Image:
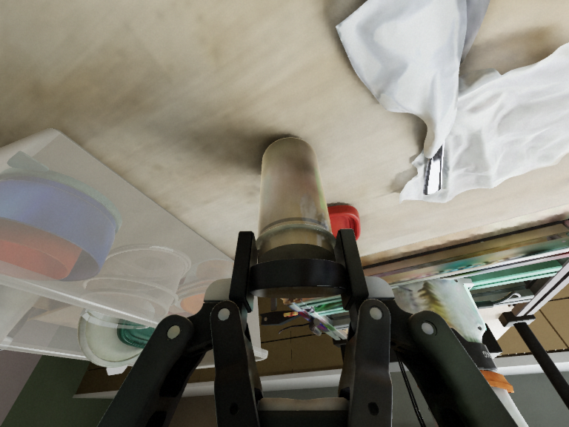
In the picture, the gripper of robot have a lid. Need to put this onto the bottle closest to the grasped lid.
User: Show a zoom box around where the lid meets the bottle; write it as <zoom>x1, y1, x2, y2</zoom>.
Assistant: <zoom>200, 160, 380, 340</zoom>
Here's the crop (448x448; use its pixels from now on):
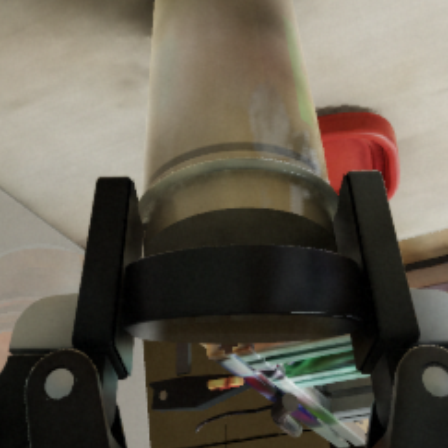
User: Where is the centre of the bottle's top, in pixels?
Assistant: (239, 261)
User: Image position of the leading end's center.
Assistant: (239, 274)
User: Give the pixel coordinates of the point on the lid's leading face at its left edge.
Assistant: (123, 277)
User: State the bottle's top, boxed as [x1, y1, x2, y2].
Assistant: [143, 207, 336, 303]
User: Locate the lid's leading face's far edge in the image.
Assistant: (241, 295)
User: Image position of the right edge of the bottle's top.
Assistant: (337, 255)
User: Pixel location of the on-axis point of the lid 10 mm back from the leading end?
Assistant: (241, 324)
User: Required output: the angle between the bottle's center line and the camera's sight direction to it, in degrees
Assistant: 62°
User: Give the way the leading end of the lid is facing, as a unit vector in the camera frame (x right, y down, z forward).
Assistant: [-0.01, -0.90, 0.44]
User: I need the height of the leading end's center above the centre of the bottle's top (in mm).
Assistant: 7.4 mm
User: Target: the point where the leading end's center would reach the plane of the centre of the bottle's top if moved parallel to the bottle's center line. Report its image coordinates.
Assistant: (237, 243)
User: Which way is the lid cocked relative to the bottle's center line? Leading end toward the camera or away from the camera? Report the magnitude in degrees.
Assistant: toward, 15°
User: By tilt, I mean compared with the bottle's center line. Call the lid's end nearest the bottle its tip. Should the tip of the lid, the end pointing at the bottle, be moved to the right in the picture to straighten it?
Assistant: No
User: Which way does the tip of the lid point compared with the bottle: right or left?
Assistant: Right
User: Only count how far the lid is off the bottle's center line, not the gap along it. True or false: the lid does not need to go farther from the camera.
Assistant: False
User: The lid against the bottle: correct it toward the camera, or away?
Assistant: away
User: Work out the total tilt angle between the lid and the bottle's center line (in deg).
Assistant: 15°
